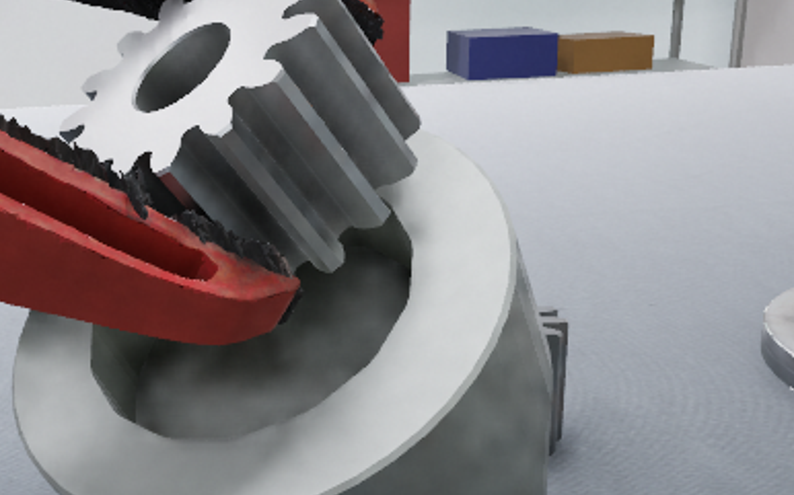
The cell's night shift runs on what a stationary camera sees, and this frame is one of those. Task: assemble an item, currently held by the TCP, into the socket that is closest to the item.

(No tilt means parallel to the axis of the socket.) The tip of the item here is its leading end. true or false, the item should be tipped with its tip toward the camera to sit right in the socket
false
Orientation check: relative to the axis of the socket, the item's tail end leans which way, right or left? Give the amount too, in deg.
left, 11 deg
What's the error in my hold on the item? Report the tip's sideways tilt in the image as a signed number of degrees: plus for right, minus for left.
11°
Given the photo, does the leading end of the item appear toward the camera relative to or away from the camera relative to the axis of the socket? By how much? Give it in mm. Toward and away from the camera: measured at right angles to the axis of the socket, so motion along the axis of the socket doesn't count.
away, 8.4 mm
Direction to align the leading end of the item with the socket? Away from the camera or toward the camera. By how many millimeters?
toward, 8.4 mm
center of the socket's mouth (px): (243, 297)
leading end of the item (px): (285, 197)
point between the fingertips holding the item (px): (325, 178)
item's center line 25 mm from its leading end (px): (181, 68)
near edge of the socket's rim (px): (299, 415)
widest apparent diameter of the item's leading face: 307 px
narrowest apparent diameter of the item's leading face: 161 px
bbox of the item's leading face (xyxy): [165, 85, 421, 317]
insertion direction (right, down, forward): [0.40, 0.61, 0.69]
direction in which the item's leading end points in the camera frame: [0.59, 0.58, 0.56]
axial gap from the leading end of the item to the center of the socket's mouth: 5.5 mm
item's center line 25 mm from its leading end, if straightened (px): (219, 57)
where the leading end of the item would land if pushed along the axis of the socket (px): (298, 224)
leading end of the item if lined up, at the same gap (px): (229, 271)
